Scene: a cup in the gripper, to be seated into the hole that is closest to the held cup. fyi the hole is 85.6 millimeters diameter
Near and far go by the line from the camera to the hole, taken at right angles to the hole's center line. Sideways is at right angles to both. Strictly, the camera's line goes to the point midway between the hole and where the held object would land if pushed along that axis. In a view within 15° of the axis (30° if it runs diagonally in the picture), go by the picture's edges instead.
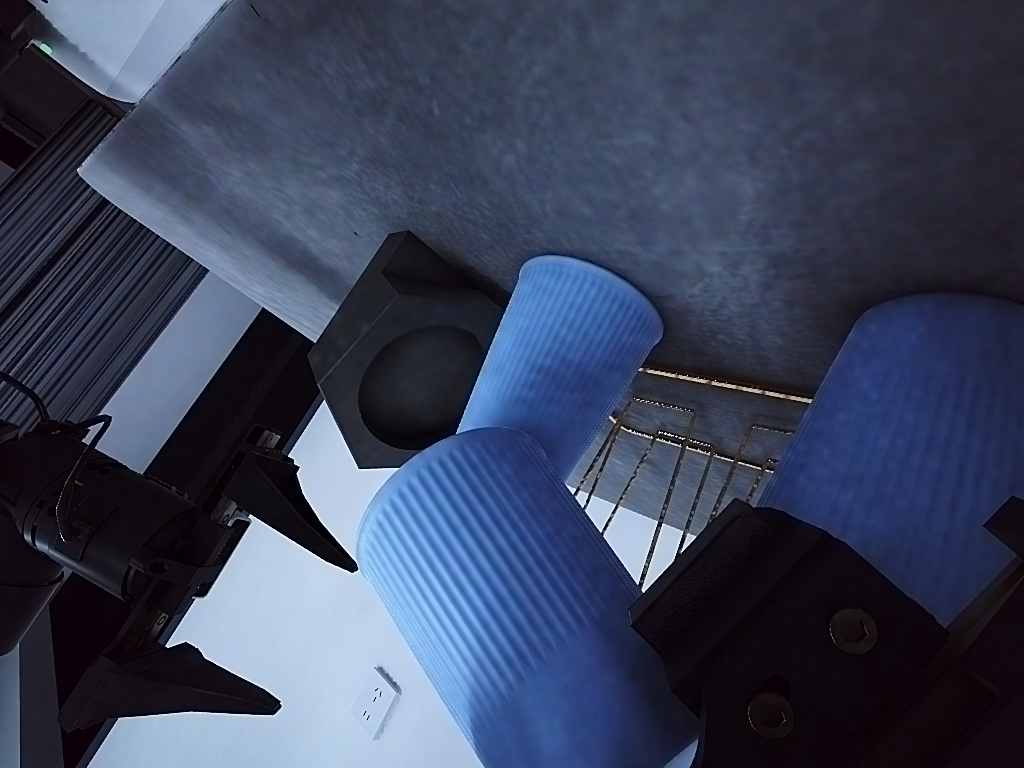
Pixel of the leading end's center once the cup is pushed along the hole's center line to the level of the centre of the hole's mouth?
[385, 383]
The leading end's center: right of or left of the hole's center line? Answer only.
Left
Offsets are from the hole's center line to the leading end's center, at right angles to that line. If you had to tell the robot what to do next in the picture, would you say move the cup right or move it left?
I'd say move it right.
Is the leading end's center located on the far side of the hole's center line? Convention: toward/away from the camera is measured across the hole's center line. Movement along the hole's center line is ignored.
No
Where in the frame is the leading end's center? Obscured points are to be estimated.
[460, 514]
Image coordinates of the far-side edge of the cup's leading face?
[492, 560]
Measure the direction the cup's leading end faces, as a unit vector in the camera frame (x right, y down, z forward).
[-0.52, -0.48, 0.71]
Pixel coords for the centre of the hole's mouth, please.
[430, 391]
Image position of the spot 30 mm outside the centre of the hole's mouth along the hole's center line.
[448, 416]
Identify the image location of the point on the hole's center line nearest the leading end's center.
[517, 514]
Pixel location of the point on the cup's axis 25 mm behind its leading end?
[490, 560]
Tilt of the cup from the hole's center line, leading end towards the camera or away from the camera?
Towards
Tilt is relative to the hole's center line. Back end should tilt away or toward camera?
toward
